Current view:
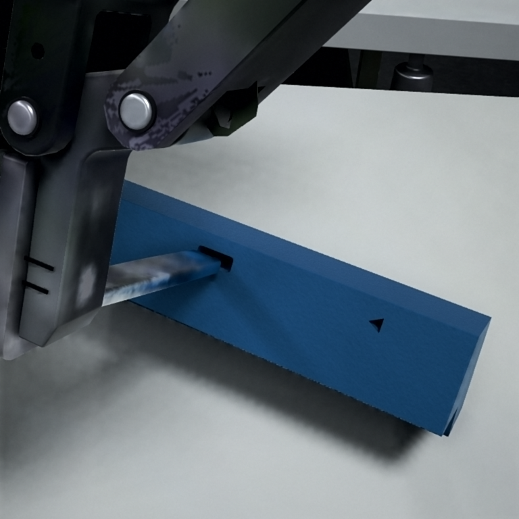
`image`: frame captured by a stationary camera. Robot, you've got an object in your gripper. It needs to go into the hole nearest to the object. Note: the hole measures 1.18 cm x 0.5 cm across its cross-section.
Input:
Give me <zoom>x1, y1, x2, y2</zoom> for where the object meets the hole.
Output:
<zoom>120, 200, 250, 330</zoom>
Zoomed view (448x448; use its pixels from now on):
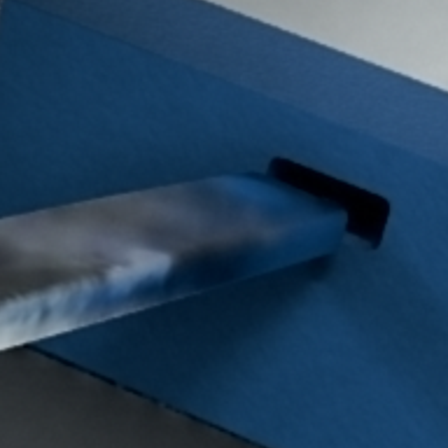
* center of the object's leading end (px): (296, 210)
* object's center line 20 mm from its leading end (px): (178, 241)
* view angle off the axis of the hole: 27 degrees
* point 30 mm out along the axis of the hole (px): (145, 246)
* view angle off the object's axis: 28 degrees
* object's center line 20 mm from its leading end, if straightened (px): (179, 237)
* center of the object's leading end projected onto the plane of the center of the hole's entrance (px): (305, 208)
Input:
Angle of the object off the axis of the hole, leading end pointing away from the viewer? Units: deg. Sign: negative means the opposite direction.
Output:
-1
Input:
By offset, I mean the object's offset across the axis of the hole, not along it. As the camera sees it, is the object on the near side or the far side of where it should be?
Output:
the far side
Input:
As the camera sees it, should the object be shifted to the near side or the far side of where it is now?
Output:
the near side
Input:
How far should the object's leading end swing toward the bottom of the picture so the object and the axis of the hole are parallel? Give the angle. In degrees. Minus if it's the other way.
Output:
+1
